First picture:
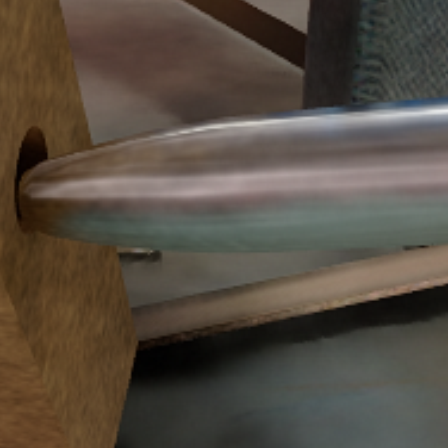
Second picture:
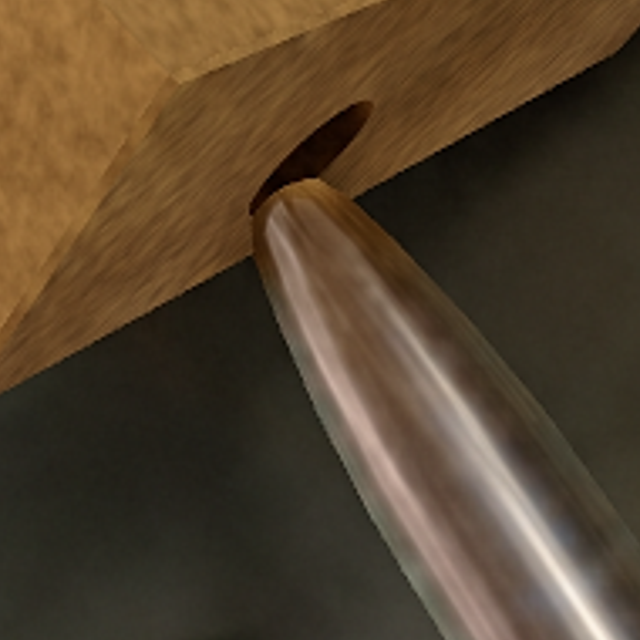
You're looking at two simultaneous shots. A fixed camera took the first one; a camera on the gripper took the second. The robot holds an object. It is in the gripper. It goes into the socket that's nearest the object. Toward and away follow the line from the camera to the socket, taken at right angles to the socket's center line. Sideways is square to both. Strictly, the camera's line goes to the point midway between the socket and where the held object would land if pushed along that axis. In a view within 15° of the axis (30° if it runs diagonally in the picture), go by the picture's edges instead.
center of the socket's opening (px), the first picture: x=32, y=181
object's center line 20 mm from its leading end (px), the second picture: x=423, y=415
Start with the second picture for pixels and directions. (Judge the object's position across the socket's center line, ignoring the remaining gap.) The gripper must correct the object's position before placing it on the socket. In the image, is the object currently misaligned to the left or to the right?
To the left
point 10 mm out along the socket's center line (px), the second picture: x=401, y=253
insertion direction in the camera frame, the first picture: [-0.98, -0.12, 0.15]
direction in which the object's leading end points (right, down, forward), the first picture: [-0.93, 0.00, 0.37]
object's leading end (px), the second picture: x=283, y=199
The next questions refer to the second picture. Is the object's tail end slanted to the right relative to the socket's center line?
no
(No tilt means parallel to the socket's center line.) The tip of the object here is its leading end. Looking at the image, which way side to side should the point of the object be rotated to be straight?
Left
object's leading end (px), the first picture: x=27, y=199
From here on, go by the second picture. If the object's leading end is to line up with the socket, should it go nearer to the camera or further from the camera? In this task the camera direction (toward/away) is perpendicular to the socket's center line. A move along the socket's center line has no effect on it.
nearer
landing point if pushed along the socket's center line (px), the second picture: x=278, y=194
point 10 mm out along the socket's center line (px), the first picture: x=115, y=189
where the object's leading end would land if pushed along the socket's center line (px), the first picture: x=22, y=199
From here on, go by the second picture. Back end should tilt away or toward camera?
away
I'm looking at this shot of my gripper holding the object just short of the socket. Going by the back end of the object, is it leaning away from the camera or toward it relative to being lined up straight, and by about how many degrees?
Toward the camera, 11°
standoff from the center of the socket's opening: 1 mm
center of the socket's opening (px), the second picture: x=311, y=158
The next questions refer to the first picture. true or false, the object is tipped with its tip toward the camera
false
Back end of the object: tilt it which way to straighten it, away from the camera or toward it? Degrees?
Away from the camera, 12°
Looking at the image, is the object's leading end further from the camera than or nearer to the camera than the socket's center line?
nearer
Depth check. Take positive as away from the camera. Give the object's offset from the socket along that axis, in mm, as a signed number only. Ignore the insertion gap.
-3
